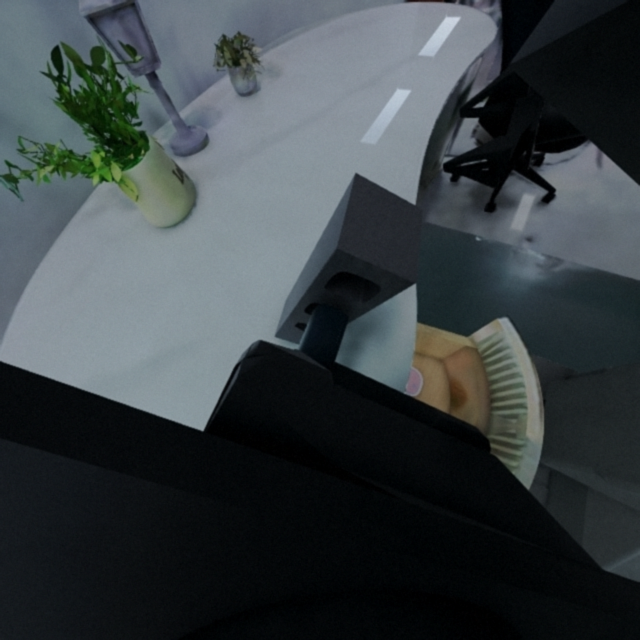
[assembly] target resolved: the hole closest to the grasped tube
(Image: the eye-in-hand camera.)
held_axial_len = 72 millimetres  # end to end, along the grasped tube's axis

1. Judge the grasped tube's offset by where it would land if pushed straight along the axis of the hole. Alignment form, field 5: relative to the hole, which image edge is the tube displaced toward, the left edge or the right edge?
Right edge

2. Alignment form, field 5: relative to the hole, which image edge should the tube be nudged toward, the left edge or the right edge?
Left edge

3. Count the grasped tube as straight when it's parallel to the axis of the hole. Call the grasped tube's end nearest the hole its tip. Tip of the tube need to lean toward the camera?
Yes

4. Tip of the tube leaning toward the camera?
No

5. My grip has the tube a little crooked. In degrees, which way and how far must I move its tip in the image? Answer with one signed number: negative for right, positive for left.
7°

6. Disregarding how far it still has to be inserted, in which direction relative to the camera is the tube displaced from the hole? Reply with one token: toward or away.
toward

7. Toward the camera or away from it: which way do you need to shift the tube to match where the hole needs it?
Away

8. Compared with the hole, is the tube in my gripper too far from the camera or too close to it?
It's too close to the camera.
